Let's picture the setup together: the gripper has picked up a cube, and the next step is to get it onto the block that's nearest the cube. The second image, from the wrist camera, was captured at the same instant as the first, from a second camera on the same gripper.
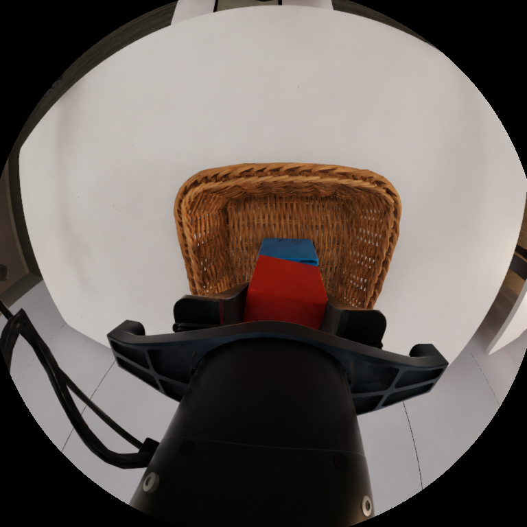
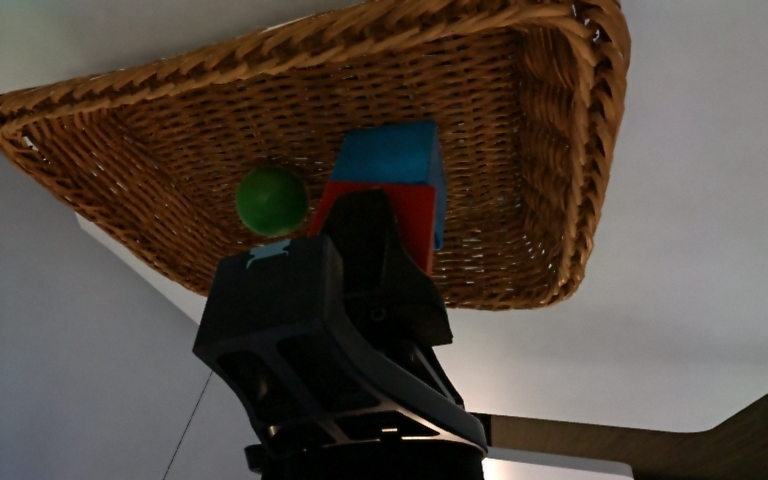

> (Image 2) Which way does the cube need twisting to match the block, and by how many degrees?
Counterclockwise, 10.7°
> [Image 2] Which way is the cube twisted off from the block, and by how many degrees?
Clockwise, 10.7°
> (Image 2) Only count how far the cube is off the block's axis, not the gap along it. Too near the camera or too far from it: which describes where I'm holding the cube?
Too near the camera.
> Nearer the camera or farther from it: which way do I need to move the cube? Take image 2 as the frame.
Farther from it.
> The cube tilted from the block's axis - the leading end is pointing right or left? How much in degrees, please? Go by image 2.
Right, 0.5 degrees
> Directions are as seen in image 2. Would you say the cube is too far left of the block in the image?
Yes
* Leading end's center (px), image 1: (282, 285)
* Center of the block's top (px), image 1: (286, 284)
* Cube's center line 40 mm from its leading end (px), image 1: (281, 317)
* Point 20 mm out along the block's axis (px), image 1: (286, 298)
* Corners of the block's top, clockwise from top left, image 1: (256, 257), (319, 259), (312, 308), (258, 306)
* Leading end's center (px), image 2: (384, 219)
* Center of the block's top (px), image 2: (386, 221)
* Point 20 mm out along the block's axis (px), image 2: (380, 252)
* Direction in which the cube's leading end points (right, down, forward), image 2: [0.16, -0.76, 0.63]
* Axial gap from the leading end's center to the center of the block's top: 0.0015 m
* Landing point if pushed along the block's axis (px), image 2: (385, 217)
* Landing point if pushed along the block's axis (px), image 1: (282, 284)
